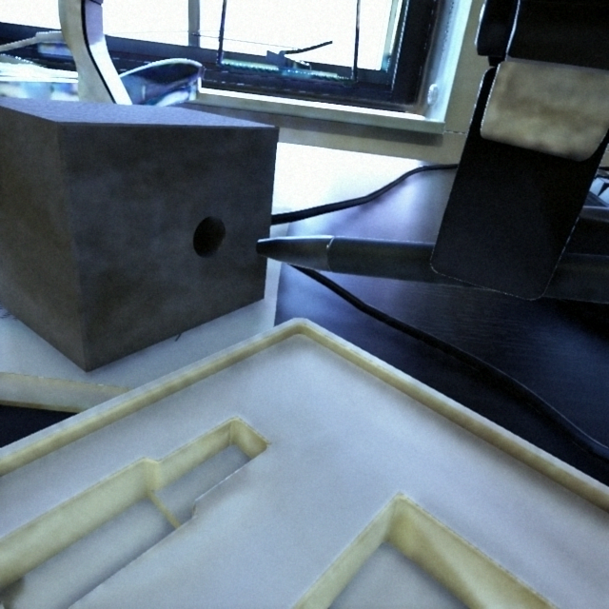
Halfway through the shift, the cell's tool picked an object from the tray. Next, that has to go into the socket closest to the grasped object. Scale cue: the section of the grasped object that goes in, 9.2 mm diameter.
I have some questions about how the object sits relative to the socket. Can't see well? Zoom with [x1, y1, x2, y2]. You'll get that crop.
[180, 140, 410, 370]
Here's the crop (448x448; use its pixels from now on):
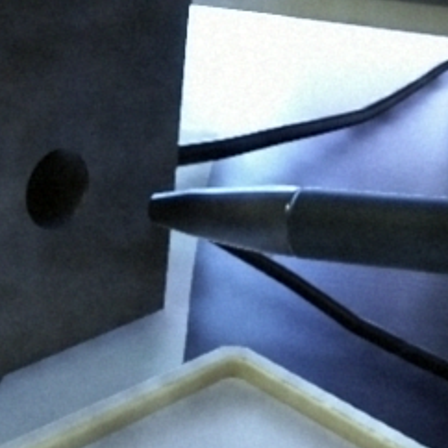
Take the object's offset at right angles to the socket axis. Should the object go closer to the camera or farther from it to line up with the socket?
Farther
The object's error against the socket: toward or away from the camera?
Toward
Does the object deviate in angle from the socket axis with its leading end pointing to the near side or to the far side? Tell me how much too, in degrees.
6° to the near side
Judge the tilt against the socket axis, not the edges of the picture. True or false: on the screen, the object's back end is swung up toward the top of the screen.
True
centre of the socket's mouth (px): (58, 189)
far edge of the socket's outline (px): (85, 200)
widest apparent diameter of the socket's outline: 84 px
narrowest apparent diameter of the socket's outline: 60 px
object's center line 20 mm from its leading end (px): (288, 221)
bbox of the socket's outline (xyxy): [25, 148, 89, 229]
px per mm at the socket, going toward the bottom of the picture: 6.6
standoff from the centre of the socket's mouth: 19.0 mm
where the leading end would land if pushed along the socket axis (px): (61, 172)
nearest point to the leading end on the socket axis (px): (152, 227)
